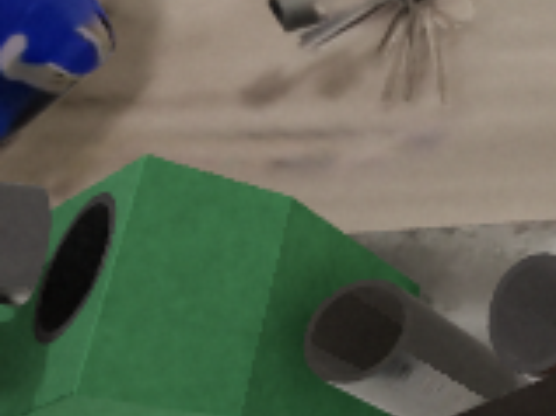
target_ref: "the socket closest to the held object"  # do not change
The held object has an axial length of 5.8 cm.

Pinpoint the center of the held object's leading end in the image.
(30, 245)
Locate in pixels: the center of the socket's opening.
(74, 266)
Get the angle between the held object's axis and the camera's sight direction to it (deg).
76.3 degrees
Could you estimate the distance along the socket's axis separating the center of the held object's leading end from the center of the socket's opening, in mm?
11.4 mm
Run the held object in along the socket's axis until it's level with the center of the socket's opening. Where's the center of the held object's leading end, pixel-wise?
(78, 256)
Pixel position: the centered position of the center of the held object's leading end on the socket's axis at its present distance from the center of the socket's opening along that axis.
(25, 255)
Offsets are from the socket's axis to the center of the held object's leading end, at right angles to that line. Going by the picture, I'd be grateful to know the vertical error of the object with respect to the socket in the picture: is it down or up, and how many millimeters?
Up, 3.0 mm
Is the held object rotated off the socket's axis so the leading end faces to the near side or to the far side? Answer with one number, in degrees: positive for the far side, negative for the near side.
-0.3
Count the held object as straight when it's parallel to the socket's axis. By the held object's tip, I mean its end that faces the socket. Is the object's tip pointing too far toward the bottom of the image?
No
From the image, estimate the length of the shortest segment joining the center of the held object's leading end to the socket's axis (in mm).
3.0 mm
